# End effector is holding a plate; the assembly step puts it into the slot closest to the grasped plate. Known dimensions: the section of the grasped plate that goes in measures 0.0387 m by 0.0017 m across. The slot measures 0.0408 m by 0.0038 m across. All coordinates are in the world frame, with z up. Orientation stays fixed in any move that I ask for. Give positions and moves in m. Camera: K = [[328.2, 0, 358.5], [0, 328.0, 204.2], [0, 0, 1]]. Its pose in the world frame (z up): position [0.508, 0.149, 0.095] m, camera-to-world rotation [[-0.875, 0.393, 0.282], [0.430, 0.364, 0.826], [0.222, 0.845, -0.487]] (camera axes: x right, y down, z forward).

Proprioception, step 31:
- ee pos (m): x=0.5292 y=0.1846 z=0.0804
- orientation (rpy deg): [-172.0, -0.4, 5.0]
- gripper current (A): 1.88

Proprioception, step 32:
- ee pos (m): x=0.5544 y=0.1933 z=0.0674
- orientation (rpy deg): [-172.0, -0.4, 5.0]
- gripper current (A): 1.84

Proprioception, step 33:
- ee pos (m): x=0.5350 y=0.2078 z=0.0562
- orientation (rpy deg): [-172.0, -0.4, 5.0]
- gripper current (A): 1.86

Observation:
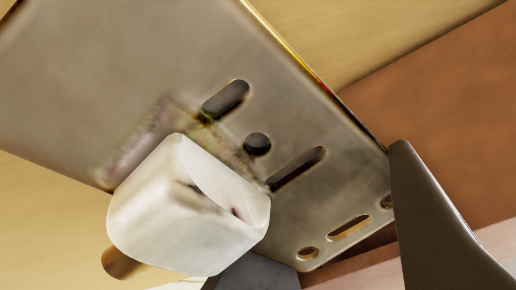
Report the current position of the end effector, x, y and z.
x=0.5350 y=0.2078 z=0.0562
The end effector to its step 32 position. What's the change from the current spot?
x=0.0194 y=-0.0145 z=0.0112
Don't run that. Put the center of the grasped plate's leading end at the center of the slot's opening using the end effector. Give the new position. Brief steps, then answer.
Now at x=0.5350 y=0.2078 z=0.0562
Move by x=0.0018 y=0.0082 z=-0.0014
x: 0.5350 + 0.0018 = 0.5368
y: 0.2078 + 0.0082 = 0.2160
z: 0.0562 - 0.0014 = 0.0548
Answer: x=0.5368 y=0.2160 z=0.0548
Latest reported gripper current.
1.86 A
